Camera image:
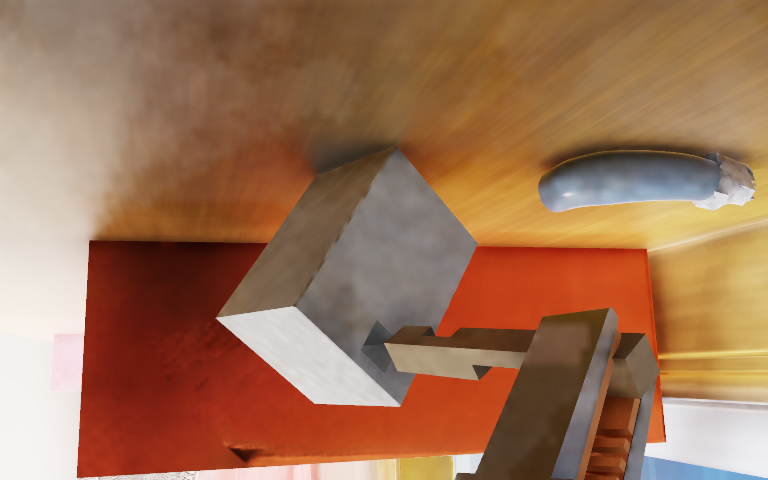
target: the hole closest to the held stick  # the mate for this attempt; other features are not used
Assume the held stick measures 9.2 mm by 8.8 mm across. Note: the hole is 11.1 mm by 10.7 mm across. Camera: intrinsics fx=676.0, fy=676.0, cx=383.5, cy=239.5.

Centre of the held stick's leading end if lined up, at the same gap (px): [401, 345]
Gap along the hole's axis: 8.7 mm
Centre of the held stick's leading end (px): [401, 348]
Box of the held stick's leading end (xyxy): [383, 325, 417, 371]
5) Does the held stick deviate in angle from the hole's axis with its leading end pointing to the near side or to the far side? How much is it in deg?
3.4 degrees to the far side
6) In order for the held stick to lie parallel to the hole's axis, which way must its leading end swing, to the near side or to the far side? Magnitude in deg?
3.4 degrees to the near side
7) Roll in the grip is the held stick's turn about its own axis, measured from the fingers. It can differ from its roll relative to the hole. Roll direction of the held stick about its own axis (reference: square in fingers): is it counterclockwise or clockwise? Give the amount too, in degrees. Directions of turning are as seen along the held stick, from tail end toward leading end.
16.6 degrees clockwise
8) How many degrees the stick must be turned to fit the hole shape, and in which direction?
19.6° counterclockwise
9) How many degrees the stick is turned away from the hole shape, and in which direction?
19.6° clockwise
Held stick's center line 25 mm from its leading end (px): [465, 352]
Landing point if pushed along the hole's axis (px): [380, 349]
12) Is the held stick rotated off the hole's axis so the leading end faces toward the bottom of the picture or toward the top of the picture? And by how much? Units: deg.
4.7 degrees up
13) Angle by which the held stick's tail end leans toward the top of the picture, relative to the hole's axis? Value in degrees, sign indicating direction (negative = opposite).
-4.7
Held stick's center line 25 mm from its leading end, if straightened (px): [469, 344]
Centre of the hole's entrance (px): [380, 346]
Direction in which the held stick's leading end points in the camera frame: [-0.62, 0.08, 0.78]
